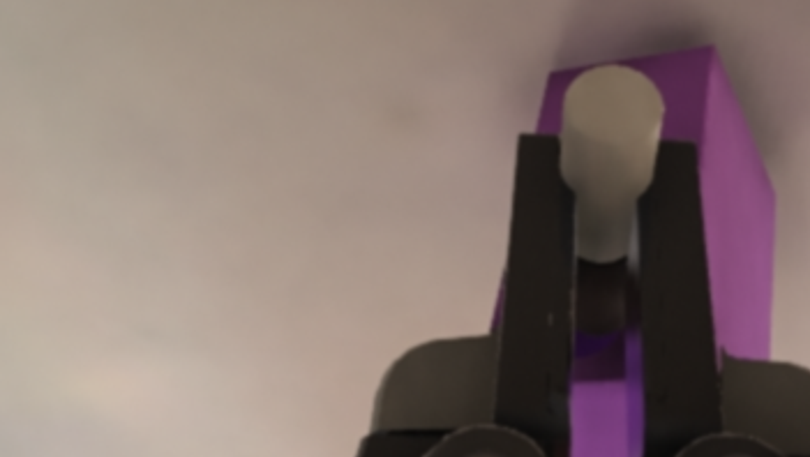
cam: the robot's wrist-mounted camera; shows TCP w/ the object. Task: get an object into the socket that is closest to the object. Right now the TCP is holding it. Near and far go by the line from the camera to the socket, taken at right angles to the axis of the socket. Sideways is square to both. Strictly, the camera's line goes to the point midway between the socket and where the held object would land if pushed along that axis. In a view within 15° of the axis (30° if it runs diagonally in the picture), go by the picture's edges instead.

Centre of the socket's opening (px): (584, 322)
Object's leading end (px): (598, 303)
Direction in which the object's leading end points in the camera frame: [0.02, 0.60, 0.80]
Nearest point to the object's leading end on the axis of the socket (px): (575, 308)
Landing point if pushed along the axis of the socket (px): (606, 317)

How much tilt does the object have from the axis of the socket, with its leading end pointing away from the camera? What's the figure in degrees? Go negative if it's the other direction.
19

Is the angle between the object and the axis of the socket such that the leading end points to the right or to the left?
Left

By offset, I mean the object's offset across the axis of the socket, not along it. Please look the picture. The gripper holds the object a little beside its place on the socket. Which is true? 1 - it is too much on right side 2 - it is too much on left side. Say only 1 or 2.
1

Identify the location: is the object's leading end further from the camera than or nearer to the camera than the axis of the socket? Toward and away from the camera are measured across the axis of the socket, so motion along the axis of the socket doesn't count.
Nearer
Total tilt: 23°
